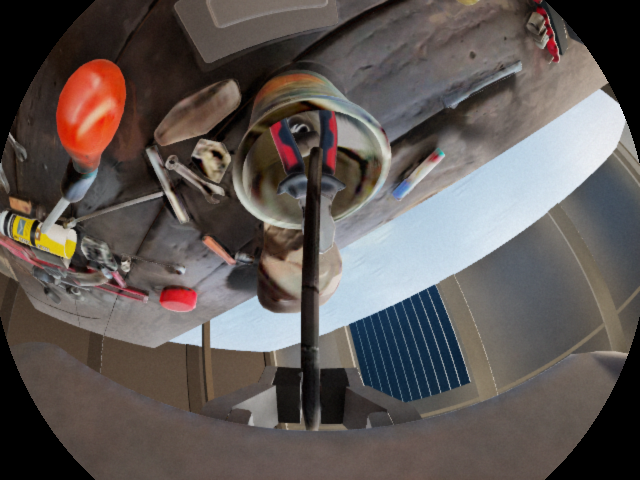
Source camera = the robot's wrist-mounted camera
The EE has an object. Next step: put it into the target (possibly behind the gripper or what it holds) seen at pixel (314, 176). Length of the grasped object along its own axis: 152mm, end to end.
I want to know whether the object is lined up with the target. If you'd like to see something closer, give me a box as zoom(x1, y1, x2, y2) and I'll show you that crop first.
zoom(150, 0, 520, 370)
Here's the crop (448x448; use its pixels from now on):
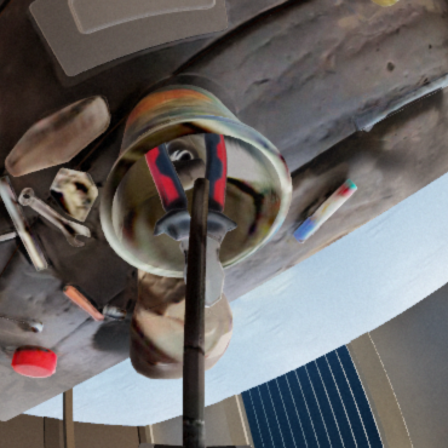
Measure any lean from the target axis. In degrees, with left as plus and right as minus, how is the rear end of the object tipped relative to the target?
+14°
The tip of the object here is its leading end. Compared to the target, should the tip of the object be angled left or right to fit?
Left.
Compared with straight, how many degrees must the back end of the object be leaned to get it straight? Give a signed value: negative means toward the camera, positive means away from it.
-10°
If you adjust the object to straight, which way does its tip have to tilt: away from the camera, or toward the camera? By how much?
Away from the camera, 10 degrees
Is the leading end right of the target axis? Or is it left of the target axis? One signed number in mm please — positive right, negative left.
6.0
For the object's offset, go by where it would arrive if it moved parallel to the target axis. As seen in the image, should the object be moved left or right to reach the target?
Left
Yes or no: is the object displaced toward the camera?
Yes
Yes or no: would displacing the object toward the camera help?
No
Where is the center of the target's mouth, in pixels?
[199, 214]
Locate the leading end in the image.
[201, 183]
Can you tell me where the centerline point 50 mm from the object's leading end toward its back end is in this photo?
[199, 273]
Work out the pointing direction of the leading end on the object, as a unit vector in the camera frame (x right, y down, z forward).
[0.01, -0.92, 0.40]
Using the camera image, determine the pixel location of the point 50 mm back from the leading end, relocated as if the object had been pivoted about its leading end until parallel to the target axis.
[226, 254]
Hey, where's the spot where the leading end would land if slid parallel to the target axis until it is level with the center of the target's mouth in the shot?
[200, 179]
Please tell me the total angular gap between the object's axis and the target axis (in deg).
17°
